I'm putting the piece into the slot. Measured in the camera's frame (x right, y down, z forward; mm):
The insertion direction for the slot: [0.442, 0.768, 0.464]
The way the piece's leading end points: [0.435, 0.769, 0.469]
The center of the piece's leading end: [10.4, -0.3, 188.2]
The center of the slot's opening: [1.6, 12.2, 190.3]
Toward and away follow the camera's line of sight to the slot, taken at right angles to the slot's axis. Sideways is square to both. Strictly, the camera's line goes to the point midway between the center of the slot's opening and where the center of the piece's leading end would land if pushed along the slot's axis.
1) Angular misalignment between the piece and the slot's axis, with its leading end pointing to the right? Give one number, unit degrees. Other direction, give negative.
0

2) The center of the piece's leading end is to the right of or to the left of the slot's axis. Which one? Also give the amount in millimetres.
13.8 mm right

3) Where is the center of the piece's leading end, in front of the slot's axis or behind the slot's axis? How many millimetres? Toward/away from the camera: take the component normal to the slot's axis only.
1.3 mm behind

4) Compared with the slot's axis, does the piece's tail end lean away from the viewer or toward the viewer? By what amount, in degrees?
0°
